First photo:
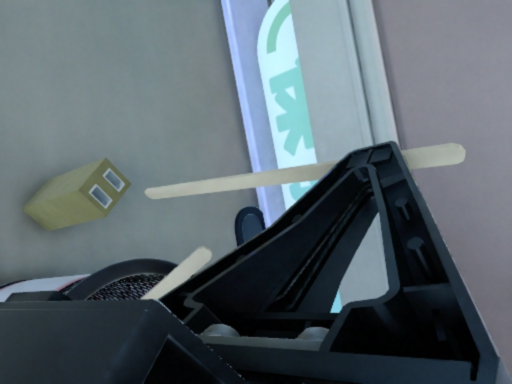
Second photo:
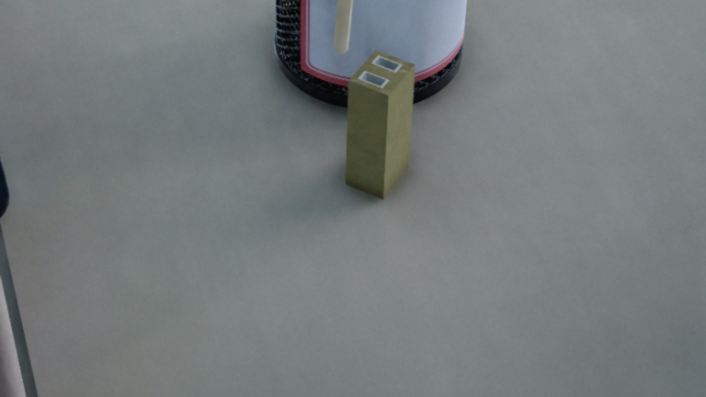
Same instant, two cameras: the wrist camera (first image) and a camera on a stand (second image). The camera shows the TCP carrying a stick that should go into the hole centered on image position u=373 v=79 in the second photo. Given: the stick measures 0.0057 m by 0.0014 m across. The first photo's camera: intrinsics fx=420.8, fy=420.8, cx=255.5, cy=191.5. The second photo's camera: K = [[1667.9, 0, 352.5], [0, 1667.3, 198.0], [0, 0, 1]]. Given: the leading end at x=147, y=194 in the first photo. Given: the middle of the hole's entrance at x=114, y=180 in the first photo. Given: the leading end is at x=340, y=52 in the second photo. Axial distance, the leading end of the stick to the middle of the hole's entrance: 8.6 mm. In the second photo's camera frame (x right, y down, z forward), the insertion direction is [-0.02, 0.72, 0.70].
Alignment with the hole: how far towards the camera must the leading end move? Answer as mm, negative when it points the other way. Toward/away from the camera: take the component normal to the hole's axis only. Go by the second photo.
4.7
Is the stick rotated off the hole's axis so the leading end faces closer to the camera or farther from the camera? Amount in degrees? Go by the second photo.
Closer, 7 degrees
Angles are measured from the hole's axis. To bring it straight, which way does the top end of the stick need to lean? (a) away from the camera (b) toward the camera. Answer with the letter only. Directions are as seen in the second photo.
b
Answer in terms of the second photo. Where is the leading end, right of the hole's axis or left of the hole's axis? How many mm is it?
Left, 13.1 mm
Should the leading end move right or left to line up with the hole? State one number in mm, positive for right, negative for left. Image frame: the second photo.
13.1
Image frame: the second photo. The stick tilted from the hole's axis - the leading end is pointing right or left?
Left
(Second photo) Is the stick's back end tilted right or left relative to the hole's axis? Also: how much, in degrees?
Right, 4 degrees
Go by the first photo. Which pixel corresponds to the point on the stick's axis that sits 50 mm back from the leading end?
x=217, y=184
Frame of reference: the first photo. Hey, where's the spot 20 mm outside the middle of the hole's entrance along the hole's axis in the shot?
x=140, y=171
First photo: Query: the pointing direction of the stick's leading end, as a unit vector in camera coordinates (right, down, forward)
[-0.72, 0.08, 0.68]
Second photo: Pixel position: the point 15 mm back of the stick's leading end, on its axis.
x=343, y=19
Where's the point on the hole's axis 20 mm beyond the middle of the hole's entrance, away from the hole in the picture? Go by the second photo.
x=375, y=38
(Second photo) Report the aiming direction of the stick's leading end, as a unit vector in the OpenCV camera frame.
[-0.09, 0.79, 0.61]
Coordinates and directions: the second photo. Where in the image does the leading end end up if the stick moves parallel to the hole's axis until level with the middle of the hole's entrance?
x=339, y=70
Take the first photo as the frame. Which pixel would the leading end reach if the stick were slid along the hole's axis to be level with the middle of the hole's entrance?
x=136, y=197
